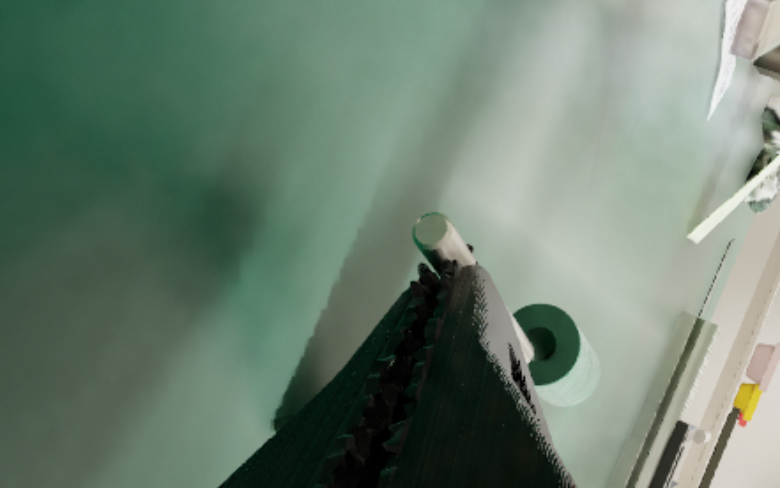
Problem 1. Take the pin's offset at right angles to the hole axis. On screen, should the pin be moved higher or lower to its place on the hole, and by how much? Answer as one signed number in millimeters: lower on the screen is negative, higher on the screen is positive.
+3 mm
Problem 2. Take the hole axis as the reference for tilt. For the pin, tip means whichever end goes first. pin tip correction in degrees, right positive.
-4
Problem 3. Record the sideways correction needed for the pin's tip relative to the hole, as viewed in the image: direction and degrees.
Left, 4°
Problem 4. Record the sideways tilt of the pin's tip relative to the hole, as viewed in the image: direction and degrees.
Right, 4°
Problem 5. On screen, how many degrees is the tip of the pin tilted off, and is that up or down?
11°, down
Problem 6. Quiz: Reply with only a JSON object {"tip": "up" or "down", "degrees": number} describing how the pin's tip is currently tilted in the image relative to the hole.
{"tip": "down", "degrees": 11}
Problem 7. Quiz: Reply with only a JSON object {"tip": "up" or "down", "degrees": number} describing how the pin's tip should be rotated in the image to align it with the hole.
{"tip": "up", "degrees": 11}
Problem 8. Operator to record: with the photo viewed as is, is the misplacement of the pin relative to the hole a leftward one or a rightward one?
Leftward
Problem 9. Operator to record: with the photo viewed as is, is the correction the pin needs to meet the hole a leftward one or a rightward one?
Rightward
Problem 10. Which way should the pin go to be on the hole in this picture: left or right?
right
